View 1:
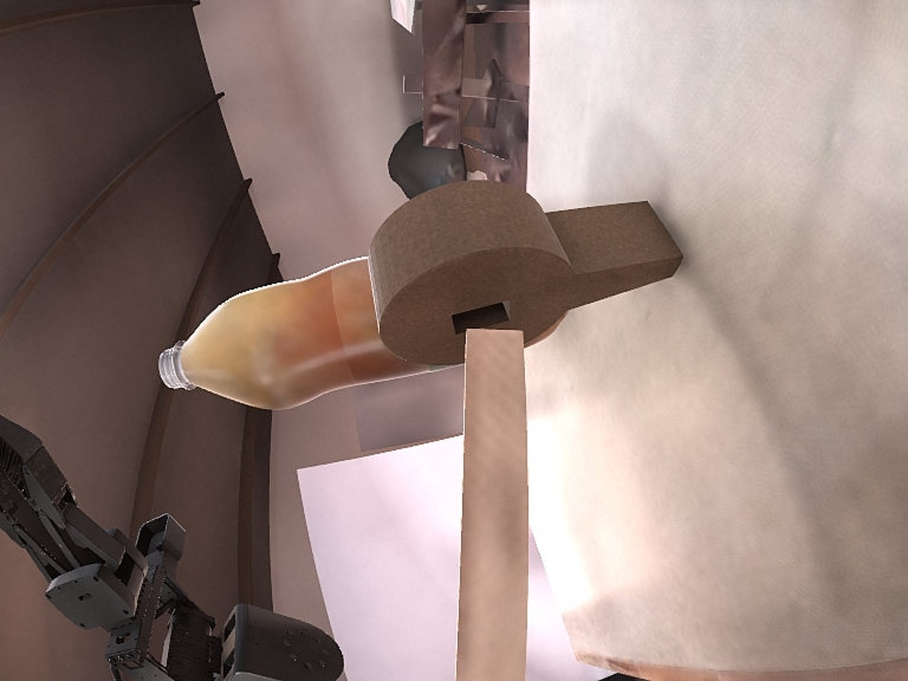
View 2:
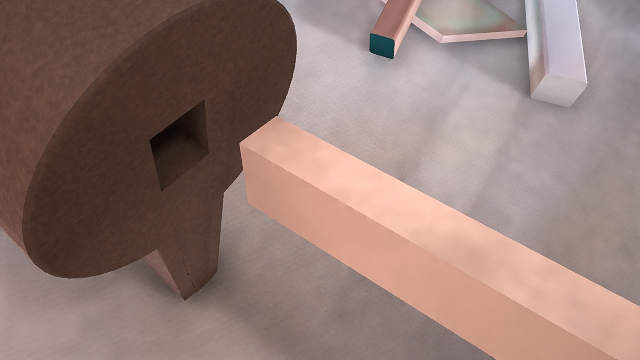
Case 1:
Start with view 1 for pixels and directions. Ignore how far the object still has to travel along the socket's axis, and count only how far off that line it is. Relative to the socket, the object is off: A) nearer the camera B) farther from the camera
A

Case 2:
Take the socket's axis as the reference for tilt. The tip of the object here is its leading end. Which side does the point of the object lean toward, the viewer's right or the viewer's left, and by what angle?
The viewer's right, 14.9°

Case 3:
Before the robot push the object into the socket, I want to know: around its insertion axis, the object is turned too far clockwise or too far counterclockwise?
Too far clockwise

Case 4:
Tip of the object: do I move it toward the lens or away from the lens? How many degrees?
Toward the lens, 4.1°

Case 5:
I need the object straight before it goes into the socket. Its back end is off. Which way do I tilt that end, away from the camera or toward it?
Away from the camera.

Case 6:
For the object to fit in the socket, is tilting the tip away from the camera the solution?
No
